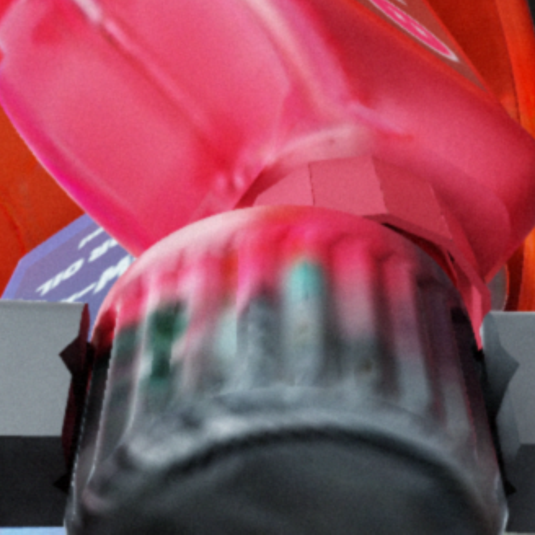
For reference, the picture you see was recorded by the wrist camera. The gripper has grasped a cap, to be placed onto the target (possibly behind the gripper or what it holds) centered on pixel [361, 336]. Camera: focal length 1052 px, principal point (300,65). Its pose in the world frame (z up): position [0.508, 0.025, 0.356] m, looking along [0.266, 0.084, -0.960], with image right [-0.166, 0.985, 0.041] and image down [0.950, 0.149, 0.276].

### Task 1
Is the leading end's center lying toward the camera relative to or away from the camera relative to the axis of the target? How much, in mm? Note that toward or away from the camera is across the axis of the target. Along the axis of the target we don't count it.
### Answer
toward, 13 mm

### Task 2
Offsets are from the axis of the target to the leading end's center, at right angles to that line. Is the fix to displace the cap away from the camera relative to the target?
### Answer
Yes

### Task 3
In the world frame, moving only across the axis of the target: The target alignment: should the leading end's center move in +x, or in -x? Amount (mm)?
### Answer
+x, 10 mm

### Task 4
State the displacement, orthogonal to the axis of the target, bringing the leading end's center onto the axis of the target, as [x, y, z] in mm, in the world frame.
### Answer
[9.9, 13.8, 0.0]

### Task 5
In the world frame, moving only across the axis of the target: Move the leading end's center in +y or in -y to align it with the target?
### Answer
+y

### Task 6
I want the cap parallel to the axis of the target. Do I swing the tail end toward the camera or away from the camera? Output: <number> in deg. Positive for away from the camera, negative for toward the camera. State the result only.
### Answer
-9

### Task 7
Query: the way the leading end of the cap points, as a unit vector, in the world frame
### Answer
[-0.16, -0.02, -0.99]

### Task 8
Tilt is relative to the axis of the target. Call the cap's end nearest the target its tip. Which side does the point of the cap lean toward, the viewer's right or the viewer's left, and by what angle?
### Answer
The viewer's right, 2°

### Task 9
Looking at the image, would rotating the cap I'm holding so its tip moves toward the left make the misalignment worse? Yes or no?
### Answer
No
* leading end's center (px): (283,368)
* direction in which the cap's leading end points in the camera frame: [-0.03, -0.42, 0.90]
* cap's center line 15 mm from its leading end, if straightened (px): (287,449)
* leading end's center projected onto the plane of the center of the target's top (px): (278,261)
